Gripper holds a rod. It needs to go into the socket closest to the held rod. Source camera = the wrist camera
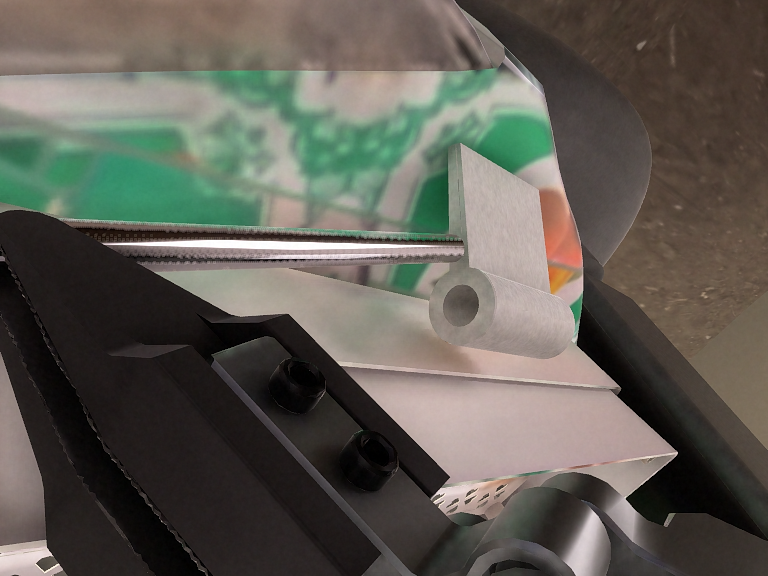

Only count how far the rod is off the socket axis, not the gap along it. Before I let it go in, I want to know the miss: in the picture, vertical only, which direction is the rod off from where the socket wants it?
Up

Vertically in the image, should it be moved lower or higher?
Lower

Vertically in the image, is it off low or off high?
High

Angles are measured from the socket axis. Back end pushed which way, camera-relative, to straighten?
Away from the camera.

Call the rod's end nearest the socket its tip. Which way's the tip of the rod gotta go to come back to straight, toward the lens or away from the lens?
Toward

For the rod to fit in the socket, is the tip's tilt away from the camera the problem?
Yes

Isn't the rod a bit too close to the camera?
No

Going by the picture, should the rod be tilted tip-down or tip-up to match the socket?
tip-down

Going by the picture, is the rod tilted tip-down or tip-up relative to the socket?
tip-up

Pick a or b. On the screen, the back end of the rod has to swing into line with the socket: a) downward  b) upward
b
